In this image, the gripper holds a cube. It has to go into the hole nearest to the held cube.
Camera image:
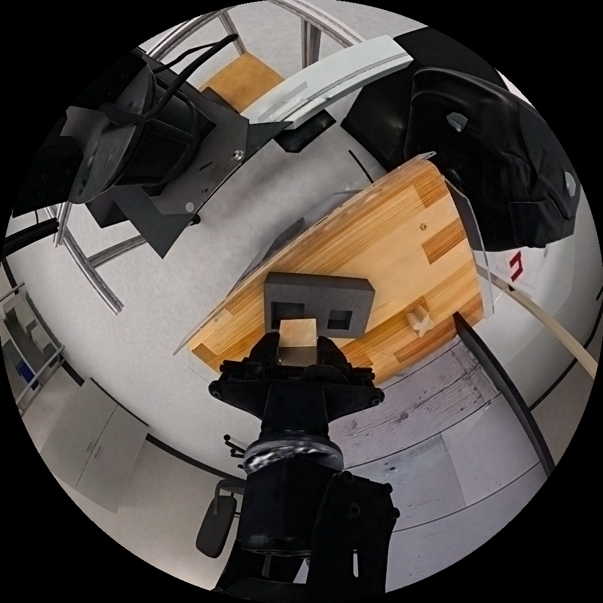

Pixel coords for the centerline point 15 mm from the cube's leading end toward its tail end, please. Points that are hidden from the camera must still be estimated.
(299, 344)
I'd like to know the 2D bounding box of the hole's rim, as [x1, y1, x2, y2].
[270, 301, 304, 331]
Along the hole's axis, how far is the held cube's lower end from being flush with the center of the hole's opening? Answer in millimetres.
26.3 mm
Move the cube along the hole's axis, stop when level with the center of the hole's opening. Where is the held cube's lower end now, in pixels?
(300, 315)
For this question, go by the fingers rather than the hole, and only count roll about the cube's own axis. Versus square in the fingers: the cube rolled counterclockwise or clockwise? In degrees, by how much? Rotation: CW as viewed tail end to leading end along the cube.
8° counterclockwise
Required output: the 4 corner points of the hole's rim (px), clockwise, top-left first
(270, 301), (304, 303), (302, 331), (271, 328)
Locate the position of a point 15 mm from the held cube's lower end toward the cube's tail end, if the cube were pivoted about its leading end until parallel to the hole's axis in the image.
(299, 342)
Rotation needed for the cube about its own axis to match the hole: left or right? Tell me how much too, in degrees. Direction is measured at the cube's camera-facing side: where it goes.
9° right
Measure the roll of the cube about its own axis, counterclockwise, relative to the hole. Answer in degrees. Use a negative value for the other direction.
9
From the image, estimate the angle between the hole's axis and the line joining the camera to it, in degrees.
33
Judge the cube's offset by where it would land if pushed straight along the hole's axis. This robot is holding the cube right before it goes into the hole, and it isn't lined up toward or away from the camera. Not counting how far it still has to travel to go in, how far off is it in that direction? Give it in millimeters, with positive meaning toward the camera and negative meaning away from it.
+3.4 mm
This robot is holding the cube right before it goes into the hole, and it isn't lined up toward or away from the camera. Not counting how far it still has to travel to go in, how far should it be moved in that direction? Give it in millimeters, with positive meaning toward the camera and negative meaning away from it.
-3.4 mm
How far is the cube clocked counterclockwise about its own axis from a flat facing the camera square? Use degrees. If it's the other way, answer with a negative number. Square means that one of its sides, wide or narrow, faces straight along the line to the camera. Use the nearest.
8
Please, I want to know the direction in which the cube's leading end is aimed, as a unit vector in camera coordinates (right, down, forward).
[0.03, -0.62, 0.79]
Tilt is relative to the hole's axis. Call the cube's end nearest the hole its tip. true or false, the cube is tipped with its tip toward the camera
true
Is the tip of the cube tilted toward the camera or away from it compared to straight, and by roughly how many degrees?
Toward the camera, 10°
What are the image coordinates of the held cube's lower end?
(299, 331)
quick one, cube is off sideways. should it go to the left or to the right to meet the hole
to the left
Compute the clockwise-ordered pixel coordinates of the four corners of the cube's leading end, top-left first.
(280, 319), (315, 318), (317, 341), (285, 342)
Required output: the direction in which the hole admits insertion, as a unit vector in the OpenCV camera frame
[0.02, -0.48, 0.88]
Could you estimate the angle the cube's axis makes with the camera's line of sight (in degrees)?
46
